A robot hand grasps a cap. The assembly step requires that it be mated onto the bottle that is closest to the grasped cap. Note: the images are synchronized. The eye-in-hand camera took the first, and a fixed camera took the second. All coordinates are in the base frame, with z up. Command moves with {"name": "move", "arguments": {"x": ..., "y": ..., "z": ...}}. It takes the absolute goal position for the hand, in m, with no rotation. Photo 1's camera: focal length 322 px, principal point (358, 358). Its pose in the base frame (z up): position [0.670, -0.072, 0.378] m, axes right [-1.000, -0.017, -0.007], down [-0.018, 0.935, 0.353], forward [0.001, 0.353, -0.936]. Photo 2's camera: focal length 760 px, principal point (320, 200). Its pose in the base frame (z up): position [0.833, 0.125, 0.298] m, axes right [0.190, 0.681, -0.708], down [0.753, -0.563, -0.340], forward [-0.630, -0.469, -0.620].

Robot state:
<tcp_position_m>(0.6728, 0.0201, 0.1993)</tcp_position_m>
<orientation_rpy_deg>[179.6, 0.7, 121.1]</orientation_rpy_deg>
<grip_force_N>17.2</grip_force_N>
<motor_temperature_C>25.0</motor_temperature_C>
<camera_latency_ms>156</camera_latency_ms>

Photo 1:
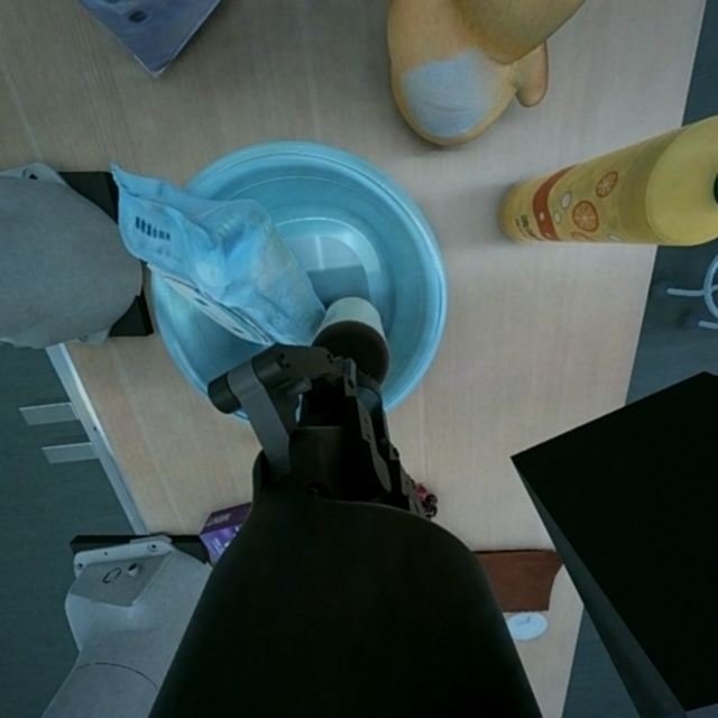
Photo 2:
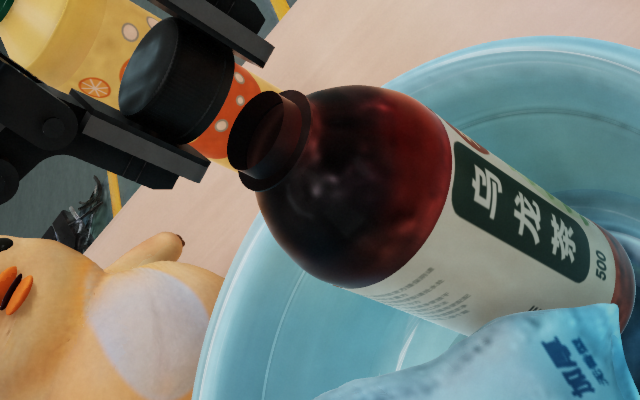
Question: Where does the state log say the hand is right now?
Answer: (0.6728, 0.0201, 0.1993)

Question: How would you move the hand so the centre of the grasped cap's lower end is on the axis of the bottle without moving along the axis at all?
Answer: {"name": "move", "arguments": {"x": 0.6792, "y": 0.0220, "z": 0.1993}}

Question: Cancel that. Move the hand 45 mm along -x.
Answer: {"name": "move", "arguments": {"x": 0.6278, "y": 0.0201, "z": 0.1993}}
